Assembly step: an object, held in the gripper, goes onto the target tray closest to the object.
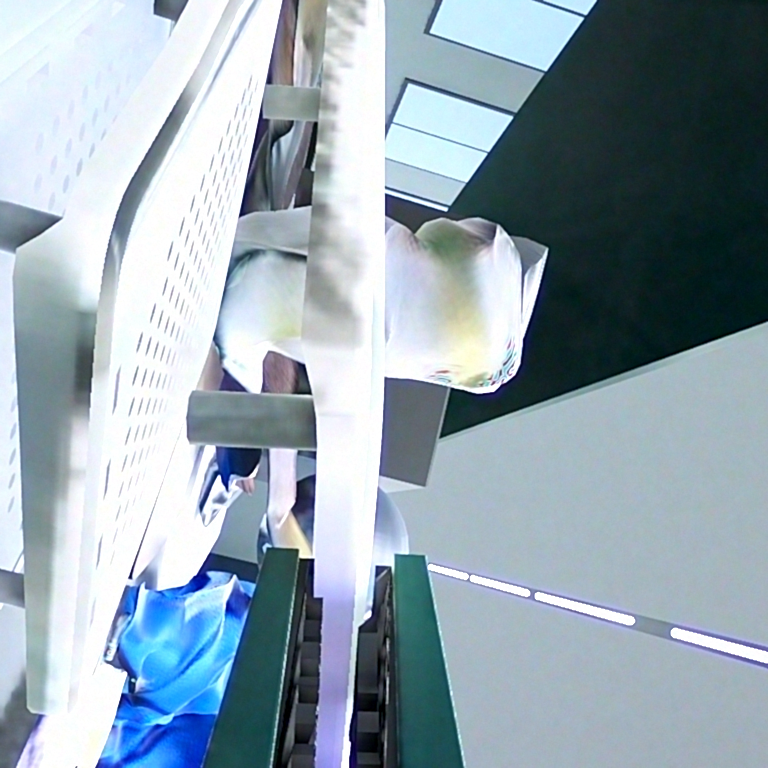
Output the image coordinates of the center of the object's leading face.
(247, 410)
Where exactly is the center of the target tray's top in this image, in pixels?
(190, 306)
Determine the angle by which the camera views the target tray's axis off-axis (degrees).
84.0
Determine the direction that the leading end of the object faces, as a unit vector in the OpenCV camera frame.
[-1.00, -0.05, -0.05]
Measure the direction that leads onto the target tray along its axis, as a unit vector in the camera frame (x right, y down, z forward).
[-0.96, -0.26, -0.13]
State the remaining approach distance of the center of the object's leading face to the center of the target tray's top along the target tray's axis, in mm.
16 mm
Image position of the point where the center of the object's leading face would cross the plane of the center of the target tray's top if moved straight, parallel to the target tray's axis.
(162, 388)
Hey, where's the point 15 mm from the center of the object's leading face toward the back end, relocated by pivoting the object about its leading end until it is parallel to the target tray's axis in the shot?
(326, 431)
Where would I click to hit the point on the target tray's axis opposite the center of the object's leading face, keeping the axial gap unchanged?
(269, 328)
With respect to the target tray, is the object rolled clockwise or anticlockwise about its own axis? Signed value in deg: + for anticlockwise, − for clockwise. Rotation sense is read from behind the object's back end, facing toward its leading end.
-0.4
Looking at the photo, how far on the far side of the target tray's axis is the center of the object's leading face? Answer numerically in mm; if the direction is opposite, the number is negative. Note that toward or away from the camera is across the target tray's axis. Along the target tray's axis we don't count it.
-9
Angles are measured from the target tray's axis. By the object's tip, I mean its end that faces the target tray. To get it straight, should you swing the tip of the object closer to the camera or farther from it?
closer
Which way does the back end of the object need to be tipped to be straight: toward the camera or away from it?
The back end needs to be tipped away from the camera.
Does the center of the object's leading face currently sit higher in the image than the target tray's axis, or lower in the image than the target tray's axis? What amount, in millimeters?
16 mm lower
